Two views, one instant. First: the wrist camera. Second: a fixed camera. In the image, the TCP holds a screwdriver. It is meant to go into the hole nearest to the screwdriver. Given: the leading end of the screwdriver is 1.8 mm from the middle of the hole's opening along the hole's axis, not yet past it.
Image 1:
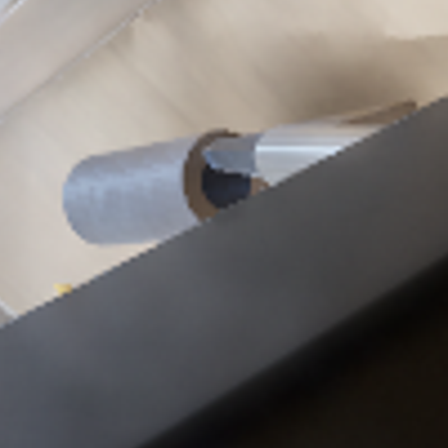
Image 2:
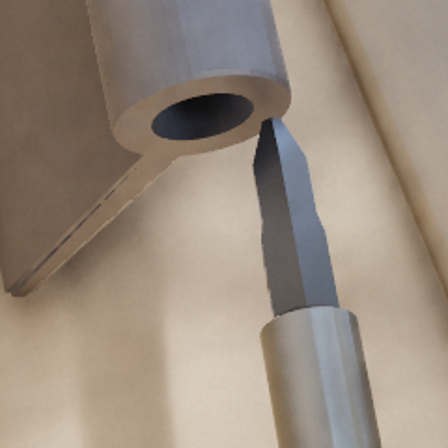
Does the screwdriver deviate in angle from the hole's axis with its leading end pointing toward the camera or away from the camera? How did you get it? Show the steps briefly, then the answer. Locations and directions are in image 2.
If it were straight, the screwdriver would be seen about 67° from end-on
It's seen about 60° from end-on
Its tail end leans 67 - 60 = 7° toward the camera, so its leading end points away from the camera
Answer: Away
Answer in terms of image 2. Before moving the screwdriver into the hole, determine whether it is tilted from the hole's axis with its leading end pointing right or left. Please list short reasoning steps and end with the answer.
Leading end at [271, 122]
30 mm back along its center line: [323, 413]
If it were straight, that would be at [339, 422]
The difference has a component of 14.3 px left
At about 11.31 px/mm, that's 14.3 / 11.31 = 1.3 mm
Its tail end leans asin(1.3 / 30) = 2° that way, so its leading end points right
Answer: Right
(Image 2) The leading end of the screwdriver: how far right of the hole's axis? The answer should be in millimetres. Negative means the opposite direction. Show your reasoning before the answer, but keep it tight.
Leading end at [271, 122], hole at [202, 117]
Gap along the axis ≈ 1.8 mm
Pushed straight in, it lands at [267, 105]
Its miss has a component of 66.2 px right
Scale that way ≈ 10.6 px/mm
Offset = 66.2 / 10.6 = 6.2 mm
Answer: 6.2
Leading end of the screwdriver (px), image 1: [207, 154]
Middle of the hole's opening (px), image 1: [226, 182]
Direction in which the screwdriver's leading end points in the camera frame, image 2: [-0.12, -0.89, 0.44]
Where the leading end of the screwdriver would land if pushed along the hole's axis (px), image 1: [201, 155]
